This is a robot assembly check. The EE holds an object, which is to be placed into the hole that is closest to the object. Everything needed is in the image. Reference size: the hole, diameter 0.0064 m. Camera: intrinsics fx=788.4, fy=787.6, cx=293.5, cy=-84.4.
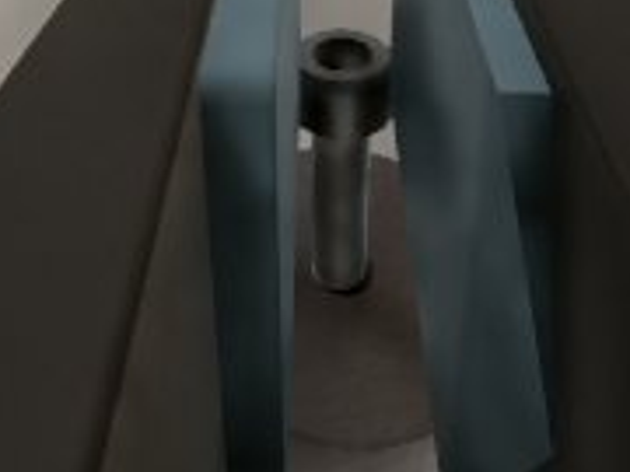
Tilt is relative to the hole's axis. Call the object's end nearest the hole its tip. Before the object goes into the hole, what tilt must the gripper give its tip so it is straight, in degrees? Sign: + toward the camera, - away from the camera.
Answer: -6.1°

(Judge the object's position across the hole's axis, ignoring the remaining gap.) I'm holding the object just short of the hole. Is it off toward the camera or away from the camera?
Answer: It's off toward the camera.

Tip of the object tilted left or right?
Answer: Right
